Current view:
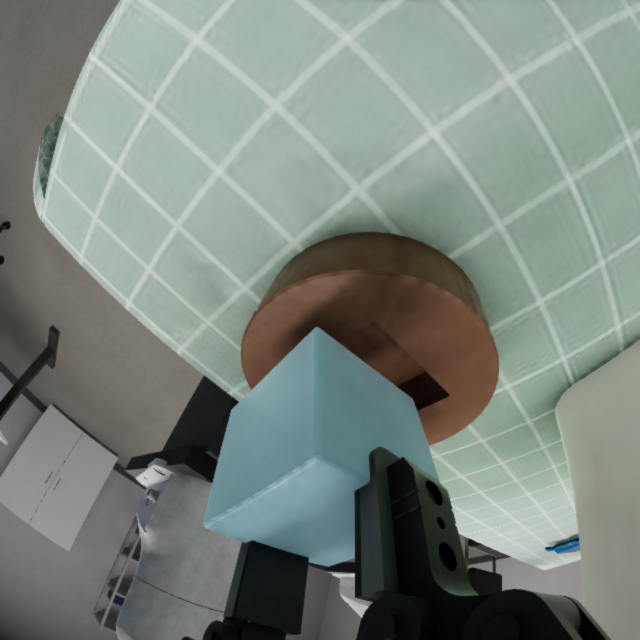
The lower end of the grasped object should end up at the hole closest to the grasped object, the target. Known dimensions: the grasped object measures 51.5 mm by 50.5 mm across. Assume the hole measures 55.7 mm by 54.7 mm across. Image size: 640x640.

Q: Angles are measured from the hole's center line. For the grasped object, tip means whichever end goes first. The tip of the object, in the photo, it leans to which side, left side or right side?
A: left

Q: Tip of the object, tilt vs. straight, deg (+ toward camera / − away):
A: -10°

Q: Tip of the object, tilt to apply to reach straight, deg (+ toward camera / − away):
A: 10°

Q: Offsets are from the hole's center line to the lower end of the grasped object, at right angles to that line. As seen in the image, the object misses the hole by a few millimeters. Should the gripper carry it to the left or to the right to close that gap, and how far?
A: To the right, 17 mm

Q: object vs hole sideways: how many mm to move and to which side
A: 17 mm, right

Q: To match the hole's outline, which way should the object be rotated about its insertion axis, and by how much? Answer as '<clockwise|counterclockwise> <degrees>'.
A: clockwise 2

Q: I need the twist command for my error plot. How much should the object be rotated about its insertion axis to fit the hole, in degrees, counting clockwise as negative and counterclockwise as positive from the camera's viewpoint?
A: -2°

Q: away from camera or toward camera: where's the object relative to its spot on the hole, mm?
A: toward camera, 11 mm

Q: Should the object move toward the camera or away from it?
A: away

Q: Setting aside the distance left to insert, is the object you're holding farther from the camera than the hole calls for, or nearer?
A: Nearer
